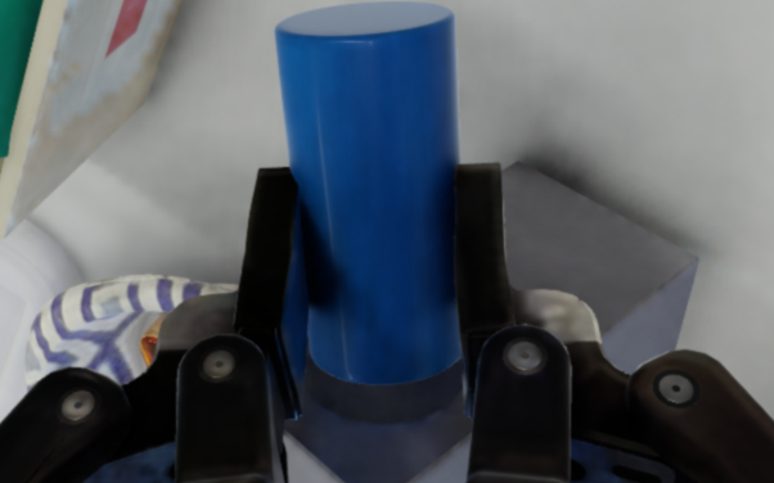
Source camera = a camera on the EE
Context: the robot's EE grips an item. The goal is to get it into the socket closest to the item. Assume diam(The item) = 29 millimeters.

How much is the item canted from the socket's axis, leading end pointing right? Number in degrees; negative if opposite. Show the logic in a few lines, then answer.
Leading end at (388, 345)
50 mm back along its center line: (368, 78)
If it were straight, that would be at (390, 113)
The difference has a component of 21.9 px left
At about 6.34 px/mm, that's 21.9 / 6.34 = 3.5 mm
Its tail end leans asin(3.5 / 50) = 4° that way, so its leading end points right
=> 4
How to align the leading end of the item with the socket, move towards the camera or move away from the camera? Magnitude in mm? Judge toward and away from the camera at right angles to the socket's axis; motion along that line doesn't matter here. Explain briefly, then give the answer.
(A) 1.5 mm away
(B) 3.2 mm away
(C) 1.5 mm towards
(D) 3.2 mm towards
Leading end at (388, 345), socket at (382, 355)
Gap along the axis ≈ 5.9 mm
Pushed straight in, it lands at (388, 368)
Its miss has a component of 12.1 px towards the camera
Scale that way ≈ 3.81 px/mm
Offset = 12.1 / 3.81 = 3.2 mm
=> B
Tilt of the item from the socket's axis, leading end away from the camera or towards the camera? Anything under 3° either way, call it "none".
Towards
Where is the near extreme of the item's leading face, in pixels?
(386, 386)
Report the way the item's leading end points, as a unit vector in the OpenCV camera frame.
[0.08, 0.91, 0.41]
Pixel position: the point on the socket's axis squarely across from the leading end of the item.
(382, 333)
